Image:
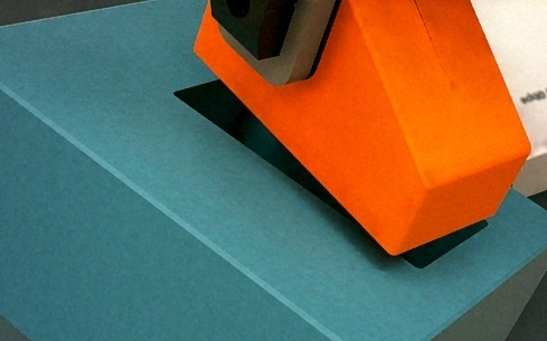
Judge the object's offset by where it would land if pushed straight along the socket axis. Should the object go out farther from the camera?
Yes

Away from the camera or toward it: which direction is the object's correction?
Away from the camera.

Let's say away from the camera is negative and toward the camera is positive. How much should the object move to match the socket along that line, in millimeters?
-7 mm

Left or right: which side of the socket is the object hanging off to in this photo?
left

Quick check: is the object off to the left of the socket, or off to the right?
It's off to the left.

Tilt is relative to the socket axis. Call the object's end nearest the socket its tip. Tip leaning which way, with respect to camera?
Away from the camera.

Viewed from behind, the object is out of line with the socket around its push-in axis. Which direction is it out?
Clockwise
